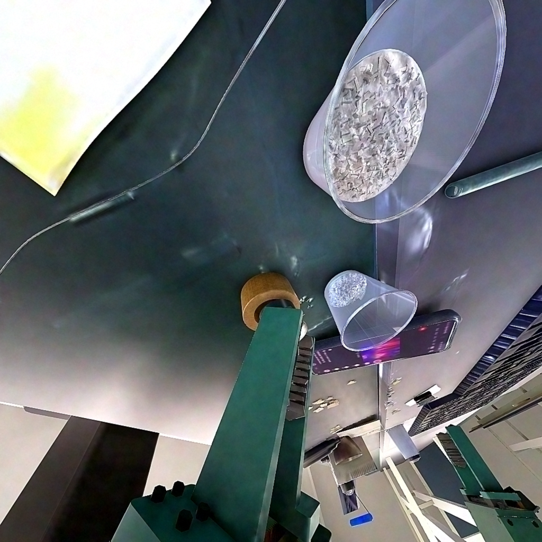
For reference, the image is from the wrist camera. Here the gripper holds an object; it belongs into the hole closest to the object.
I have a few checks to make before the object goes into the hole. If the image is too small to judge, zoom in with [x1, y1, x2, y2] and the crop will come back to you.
[220, 250, 320, 350]
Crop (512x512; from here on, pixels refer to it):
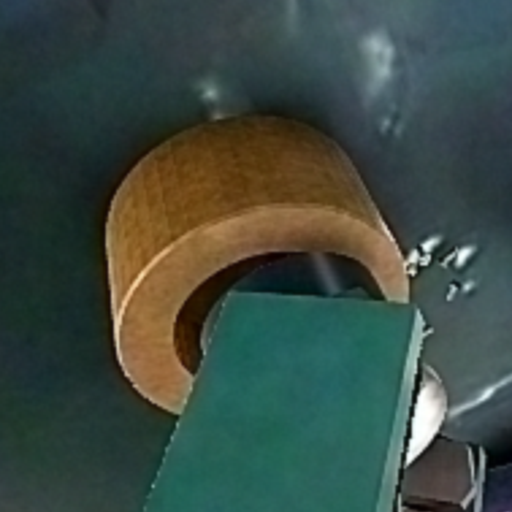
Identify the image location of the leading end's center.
(290, 315)
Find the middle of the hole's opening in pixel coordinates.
(268, 324)
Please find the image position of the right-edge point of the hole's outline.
(358, 294)
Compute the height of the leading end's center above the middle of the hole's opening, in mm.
2.2 mm
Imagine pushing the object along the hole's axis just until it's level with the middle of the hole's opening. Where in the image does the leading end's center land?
(286, 305)
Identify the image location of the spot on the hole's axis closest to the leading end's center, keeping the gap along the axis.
(271, 335)
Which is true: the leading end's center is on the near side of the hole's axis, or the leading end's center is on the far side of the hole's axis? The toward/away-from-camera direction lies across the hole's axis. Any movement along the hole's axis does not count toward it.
near side
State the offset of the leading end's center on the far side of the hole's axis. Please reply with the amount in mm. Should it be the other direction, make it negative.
-2.8
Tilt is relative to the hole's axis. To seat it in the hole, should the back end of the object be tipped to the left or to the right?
left
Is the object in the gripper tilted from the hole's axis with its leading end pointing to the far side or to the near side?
near side
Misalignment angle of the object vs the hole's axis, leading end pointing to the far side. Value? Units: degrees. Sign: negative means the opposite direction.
-5
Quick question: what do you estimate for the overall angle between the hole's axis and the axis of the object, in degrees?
6 deg
